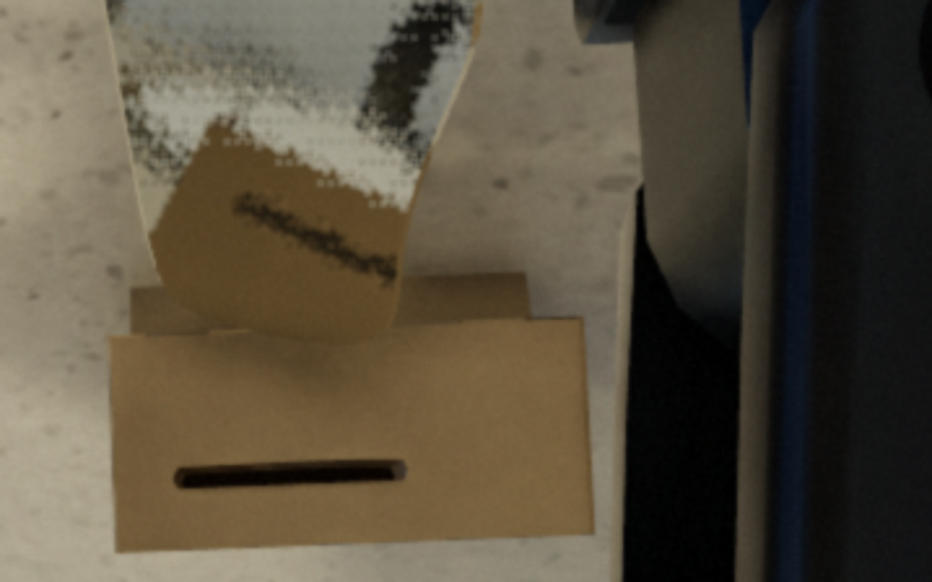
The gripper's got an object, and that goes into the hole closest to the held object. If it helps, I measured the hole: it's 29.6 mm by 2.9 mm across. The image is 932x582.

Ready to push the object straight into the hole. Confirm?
Not yet. Swing the object's tail end 7° down in the image, pivoting on its leading end. Roll it 14° counterclockwise, as seen from its tail end. Shift the object 1.6 mm right and 17.1 mm down in the image. Then guide it straight in.
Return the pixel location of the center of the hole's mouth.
(290, 473)
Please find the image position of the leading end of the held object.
(277, 333)
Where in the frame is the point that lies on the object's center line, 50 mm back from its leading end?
(266, 224)
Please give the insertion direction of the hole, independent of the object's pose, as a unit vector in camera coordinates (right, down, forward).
[0.03, 0.08, 1.00]
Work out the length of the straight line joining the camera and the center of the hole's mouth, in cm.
27.2 cm
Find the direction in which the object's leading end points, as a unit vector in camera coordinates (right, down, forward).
[0.05, 0.20, 0.98]
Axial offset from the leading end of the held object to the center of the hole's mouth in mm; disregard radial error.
Hard to tell from nearly end-on: about 0 to 16 mm. A side view would settle it.
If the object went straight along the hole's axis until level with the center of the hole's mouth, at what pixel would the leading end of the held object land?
(277, 337)
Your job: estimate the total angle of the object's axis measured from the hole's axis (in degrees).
7°
